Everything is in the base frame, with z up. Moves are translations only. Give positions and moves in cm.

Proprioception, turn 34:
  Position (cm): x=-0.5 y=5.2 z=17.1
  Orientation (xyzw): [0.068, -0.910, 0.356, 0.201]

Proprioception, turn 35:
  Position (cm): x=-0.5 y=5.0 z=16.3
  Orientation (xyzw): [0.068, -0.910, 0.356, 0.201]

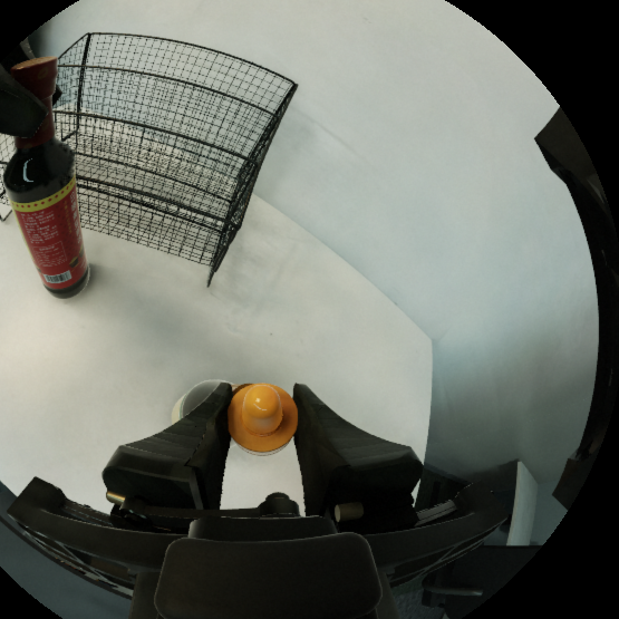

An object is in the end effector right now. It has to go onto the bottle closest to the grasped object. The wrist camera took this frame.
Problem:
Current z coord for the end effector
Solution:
16.3 cm

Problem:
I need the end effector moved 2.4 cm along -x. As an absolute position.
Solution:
x=-2.9 y=5.0 z=16.3

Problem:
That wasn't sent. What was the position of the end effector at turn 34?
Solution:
x=-0.5 y=5.2 z=17.1
